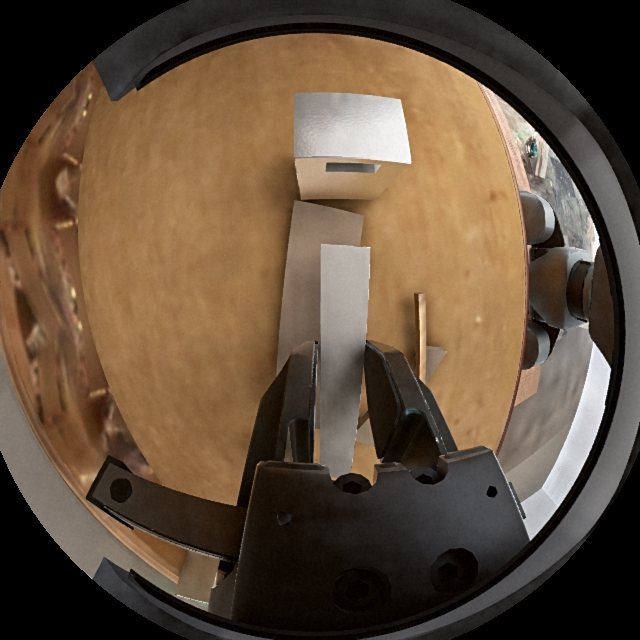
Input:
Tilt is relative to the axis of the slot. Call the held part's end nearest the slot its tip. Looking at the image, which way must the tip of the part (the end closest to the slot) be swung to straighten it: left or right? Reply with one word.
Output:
left
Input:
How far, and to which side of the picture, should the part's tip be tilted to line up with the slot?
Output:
3° to the left
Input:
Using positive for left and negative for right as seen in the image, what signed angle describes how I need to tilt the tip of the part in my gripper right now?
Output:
3°
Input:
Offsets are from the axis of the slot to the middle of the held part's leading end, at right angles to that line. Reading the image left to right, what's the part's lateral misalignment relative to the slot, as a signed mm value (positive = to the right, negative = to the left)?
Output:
-4.2 mm
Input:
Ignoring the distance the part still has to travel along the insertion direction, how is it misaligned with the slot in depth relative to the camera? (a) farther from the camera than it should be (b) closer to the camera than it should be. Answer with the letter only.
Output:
a
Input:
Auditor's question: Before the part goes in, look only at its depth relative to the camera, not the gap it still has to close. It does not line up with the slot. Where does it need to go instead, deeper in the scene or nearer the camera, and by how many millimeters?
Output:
Nearer the camera, 2.6 mm
